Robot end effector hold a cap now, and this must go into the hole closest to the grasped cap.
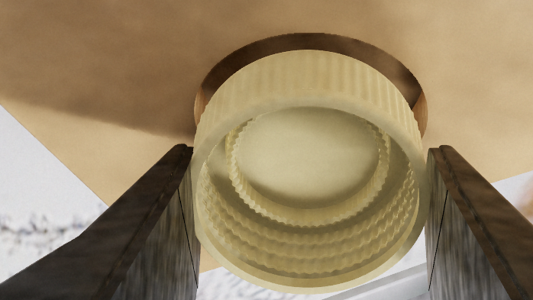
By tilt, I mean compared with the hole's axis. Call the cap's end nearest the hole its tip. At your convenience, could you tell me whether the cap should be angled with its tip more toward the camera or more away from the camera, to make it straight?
Toward
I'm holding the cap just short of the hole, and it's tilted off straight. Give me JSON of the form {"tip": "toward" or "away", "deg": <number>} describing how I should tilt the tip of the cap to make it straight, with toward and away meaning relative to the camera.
{"tip": "toward", "deg": 15}
